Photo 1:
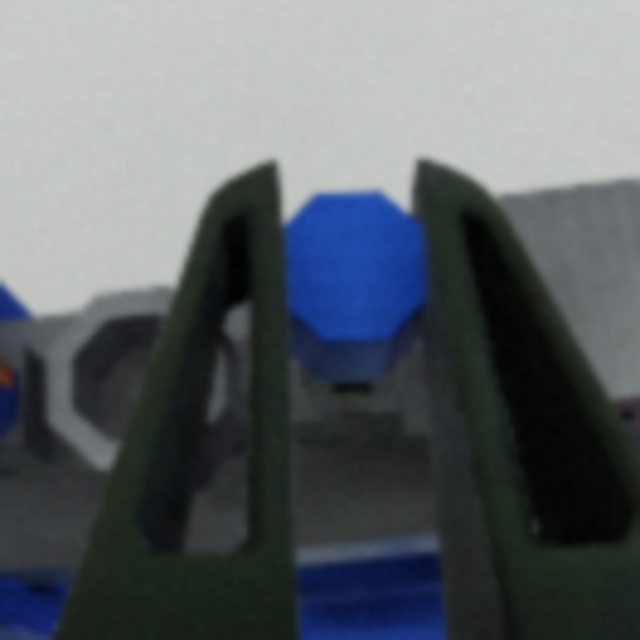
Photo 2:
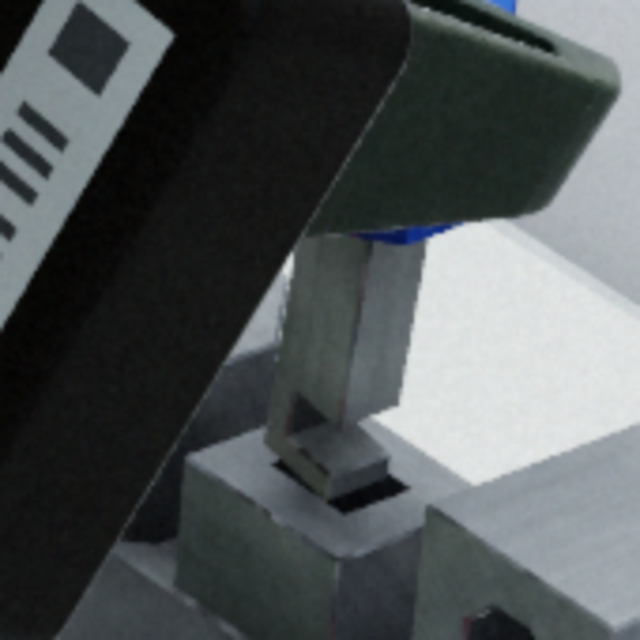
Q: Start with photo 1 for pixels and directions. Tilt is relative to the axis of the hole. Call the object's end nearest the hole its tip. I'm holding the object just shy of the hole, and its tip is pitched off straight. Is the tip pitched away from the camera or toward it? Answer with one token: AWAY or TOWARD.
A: AWAY
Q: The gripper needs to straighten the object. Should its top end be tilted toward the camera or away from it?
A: away
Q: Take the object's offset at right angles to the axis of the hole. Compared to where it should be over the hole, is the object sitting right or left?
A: right
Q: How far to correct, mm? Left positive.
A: 1 mm
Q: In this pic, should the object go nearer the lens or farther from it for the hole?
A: Farther
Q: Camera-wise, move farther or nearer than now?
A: Farther
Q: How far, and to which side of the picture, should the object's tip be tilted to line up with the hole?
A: 6.7° to the right
